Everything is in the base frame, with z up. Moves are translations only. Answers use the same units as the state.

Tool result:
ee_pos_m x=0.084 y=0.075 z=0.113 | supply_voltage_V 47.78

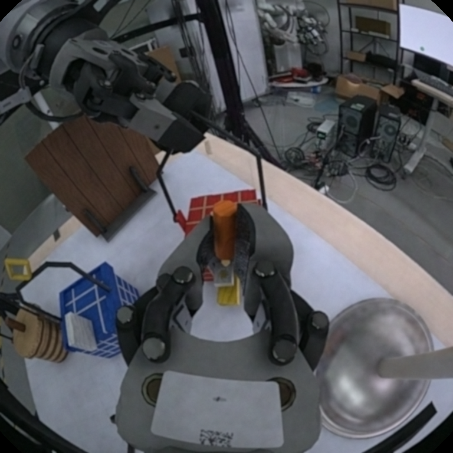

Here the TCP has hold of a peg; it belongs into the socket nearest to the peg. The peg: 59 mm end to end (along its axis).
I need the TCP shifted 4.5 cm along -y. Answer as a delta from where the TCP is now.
x=0.000 y=-0.045 z=0.000

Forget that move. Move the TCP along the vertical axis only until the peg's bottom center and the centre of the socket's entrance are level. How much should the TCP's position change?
x=0.000 y=0.000 z=-0.023
